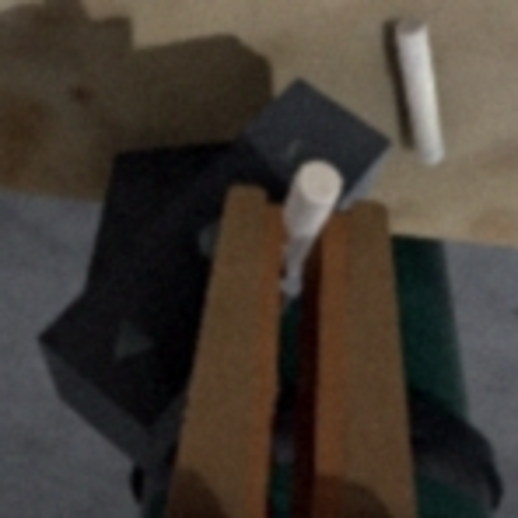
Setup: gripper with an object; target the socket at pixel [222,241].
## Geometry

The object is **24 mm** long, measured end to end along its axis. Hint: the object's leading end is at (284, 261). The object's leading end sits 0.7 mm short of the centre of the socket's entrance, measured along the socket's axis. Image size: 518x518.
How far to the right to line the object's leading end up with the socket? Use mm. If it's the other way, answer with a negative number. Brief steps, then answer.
Leading end at (284, 261), socket at (222, 241)
Gap along the axis ≈ 0.7 mm
Pushed straight in, it lands at (283, 263)
Its miss has a component of 65.0 px to the right
Scale that way ≈ 7.73 px/mm
Offset = 65.0 / 7.73 = 8.4 mm
So: -8.4
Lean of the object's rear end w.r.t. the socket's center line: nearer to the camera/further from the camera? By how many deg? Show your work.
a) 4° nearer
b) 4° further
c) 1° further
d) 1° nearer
Leading end at (284, 261)
20 mm back along its center line: (312, 195)
If it were straight, that would be at (312, 182)
The difference has a component of 12.4 px nearer to the camera
At about 8.02 px/mm, that's 12.4 / 8.02 = 1.5 mm
Its rear end leans asin(1.5 / 20) = 4° that way, so its leading end points further from the camera
So: a
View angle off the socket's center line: 27°
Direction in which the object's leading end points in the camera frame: [-0.11, 0.41, 0.90]
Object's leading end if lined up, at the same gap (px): (222, 238)
